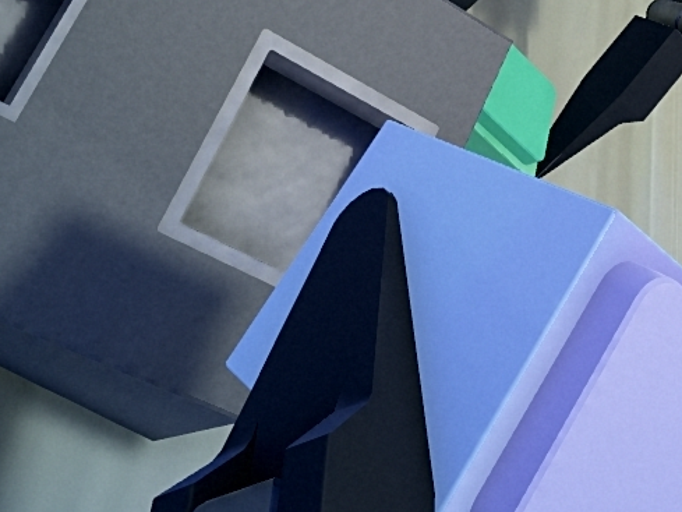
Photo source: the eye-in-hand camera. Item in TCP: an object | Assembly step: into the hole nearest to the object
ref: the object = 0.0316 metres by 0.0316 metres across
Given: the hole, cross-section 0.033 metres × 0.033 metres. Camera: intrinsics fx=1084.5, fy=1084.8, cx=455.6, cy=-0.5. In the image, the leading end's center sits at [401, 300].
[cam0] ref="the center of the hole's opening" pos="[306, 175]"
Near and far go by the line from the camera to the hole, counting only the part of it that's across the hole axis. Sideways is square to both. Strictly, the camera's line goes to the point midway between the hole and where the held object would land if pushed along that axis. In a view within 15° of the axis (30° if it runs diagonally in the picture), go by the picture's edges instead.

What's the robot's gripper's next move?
Swing the object's rear end 7 degrees up in the image and 12 degrees towards the camera, pivoting on its leading end. Turn it 6 degrees counterclockwise, as seen from its rear end. Shift the object 13 mm up in the image and 6 mm away from the camera. Then guide it straight in.

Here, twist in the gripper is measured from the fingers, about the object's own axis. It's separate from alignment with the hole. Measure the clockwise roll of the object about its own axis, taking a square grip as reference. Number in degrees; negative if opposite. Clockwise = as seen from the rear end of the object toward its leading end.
0
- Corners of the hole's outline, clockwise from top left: [270, 48], [421, 133], [343, 300], [178, 222]
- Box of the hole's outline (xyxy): [178, 48, 421, 300]
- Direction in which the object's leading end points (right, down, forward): [-0.56, -0.11, 0.82]
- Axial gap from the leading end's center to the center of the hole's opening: 66 mm
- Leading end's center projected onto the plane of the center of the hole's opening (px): [250, 235]
